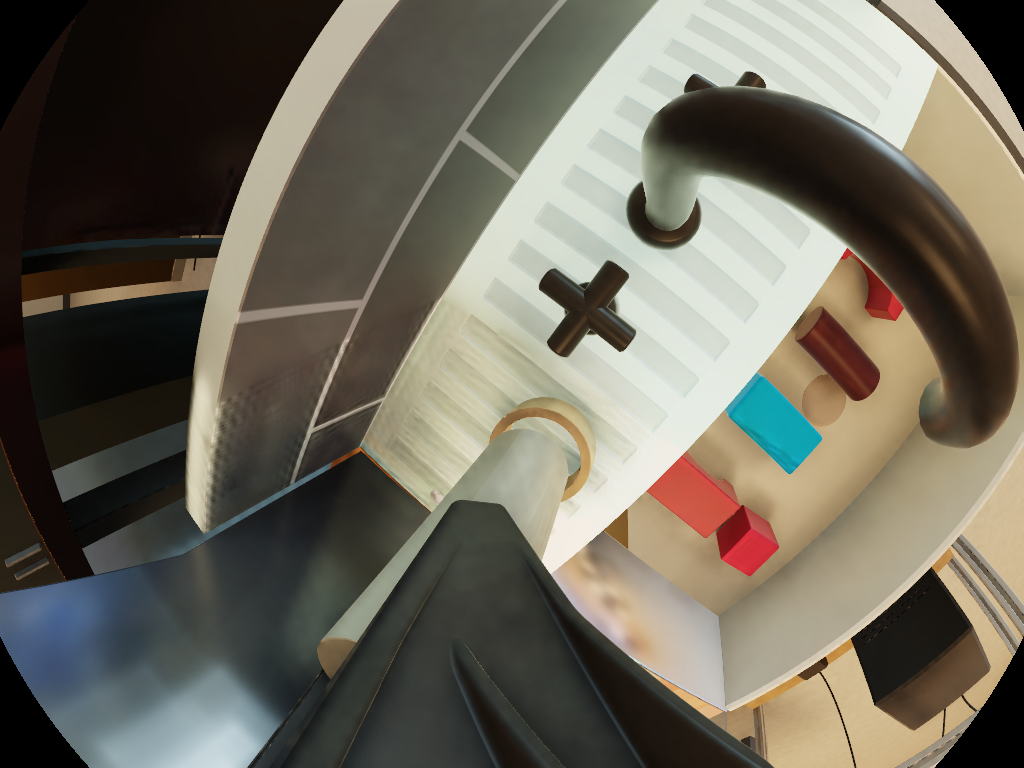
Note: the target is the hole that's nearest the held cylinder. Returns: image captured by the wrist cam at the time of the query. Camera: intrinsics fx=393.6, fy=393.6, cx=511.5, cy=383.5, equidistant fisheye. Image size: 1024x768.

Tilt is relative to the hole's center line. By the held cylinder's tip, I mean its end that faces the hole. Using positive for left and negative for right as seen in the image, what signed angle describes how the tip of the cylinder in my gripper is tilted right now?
4°
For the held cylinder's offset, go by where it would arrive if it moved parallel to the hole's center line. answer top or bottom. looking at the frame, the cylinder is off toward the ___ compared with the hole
top
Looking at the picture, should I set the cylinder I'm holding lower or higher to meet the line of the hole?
lower
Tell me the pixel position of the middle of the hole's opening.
(537, 458)
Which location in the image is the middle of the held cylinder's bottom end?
(525, 468)
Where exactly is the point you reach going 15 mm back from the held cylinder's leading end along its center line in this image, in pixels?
(513, 490)
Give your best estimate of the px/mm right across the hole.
2.6
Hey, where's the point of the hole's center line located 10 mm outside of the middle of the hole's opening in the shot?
(530, 469)
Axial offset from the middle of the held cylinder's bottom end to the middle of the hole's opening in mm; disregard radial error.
17 mm
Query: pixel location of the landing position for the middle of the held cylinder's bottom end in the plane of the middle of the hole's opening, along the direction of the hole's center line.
(538, 449)
